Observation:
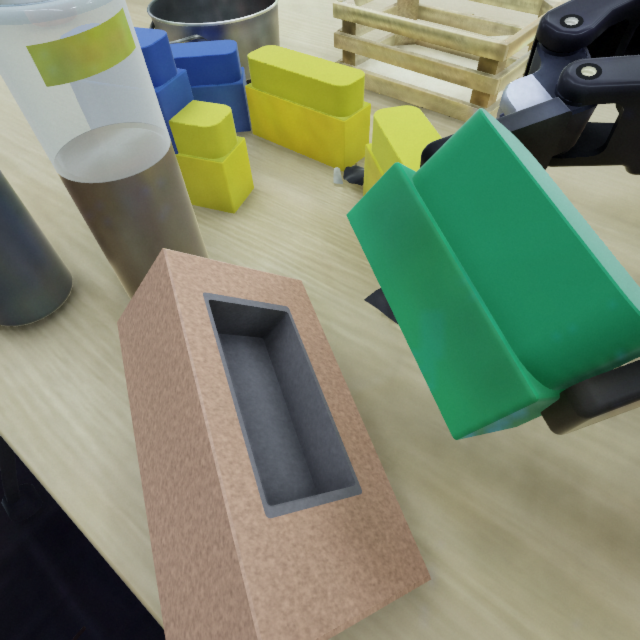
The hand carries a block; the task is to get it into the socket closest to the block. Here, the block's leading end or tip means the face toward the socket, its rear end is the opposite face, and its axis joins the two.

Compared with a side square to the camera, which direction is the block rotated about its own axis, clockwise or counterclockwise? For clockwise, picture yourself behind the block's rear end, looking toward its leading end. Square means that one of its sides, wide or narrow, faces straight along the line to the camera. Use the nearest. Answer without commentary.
Clockwise
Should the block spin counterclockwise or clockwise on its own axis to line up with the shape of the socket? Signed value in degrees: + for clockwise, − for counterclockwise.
1
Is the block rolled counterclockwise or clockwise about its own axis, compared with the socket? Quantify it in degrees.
Counterclockwise, 1°
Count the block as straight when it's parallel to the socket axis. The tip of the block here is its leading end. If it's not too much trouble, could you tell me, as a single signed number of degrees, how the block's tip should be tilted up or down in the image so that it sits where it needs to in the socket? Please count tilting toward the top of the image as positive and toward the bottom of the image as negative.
-2°
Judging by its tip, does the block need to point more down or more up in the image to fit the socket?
down
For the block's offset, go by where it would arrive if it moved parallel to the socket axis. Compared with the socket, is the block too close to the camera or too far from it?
Too far
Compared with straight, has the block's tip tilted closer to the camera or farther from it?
Farther from the camera.
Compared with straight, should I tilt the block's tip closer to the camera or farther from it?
Closer to the camera.
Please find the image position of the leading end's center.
(429, 316)
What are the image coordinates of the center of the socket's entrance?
(279, 389)
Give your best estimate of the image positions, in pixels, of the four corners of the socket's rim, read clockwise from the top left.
(207, 299), (287, 311), (356, 485), (267, 506)
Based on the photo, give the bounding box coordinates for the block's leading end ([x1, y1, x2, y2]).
[345, 213, 518, 440]
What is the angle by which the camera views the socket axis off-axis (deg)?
48°
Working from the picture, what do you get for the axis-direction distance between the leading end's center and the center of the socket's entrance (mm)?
48.7 mm
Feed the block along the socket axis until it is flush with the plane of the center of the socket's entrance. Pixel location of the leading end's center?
(315, 407)
